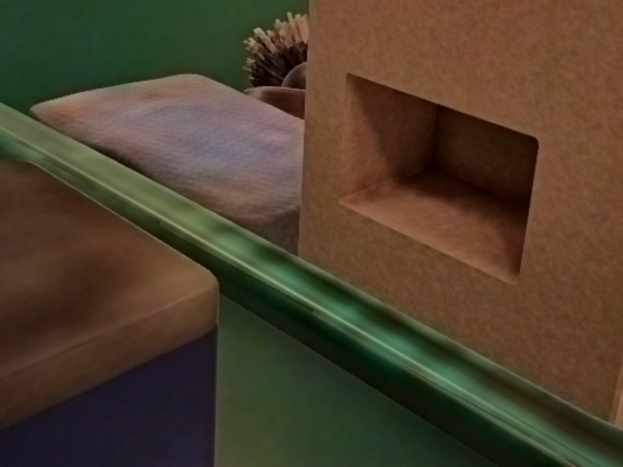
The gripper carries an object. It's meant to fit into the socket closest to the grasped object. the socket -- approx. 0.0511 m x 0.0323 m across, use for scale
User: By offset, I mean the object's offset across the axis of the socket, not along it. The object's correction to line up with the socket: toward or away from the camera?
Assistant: Away
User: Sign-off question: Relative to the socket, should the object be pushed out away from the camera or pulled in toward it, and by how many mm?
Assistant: Out away from the camera, 4.5 mm
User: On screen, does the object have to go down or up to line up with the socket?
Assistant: Up
